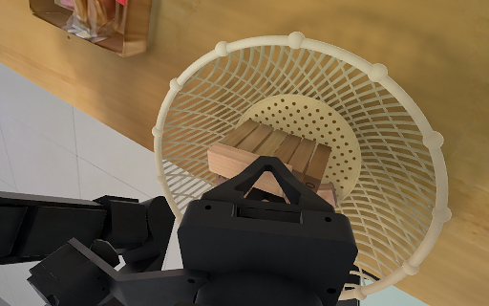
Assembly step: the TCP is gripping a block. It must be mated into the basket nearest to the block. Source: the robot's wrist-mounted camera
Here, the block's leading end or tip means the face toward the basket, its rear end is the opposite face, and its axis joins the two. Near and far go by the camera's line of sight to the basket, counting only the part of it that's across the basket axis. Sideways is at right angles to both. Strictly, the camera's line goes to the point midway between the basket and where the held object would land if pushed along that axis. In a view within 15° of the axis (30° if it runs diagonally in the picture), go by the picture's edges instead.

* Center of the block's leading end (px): [252, 163]
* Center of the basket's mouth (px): [269, 193]
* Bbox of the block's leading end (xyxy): [216, 141, 292, 187]
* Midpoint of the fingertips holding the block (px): [267, 170]
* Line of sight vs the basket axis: 38 degrees
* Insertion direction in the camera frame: [0.40, -0.41, 0.82]
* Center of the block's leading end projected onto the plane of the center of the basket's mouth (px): [254, 160]
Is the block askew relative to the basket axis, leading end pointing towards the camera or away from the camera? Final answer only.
Towards
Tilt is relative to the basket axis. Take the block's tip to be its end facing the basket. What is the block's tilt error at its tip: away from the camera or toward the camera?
The tip is off by 10° toward the camera.
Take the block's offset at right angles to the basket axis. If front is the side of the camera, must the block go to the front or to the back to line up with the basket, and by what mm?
To the back, 19.3 mm.
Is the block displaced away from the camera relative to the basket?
No
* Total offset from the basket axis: 32.4 mm
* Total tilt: 10 degrees
